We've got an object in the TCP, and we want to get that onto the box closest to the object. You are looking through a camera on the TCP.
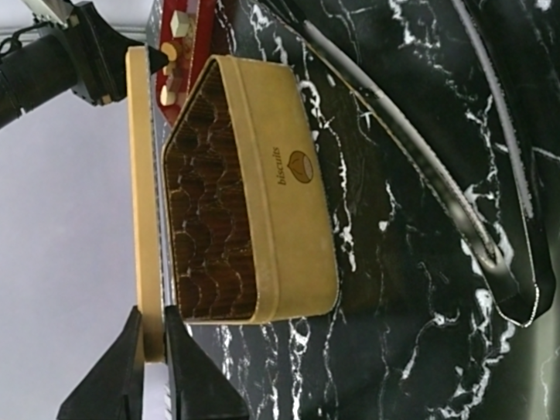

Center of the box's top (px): (195, 208)
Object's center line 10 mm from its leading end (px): (147, 218)
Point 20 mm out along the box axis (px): (170, 208)
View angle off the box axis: 71.4 degrees
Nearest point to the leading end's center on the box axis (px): (154, 209)
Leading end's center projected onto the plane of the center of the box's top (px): (204, 216)
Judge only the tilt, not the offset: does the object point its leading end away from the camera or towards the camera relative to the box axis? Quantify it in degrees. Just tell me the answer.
13.4 degrees towards
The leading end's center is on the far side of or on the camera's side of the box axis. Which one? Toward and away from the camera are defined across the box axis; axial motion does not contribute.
Camera's side
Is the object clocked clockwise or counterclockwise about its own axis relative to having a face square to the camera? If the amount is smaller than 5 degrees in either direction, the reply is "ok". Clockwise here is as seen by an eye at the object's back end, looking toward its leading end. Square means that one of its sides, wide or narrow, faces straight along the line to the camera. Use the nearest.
Counterclockwise
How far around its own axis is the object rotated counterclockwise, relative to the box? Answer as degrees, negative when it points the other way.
-3.2
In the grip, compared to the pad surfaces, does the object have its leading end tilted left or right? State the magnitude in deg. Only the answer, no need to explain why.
89.9 degrees right
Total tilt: 13.5 degrees
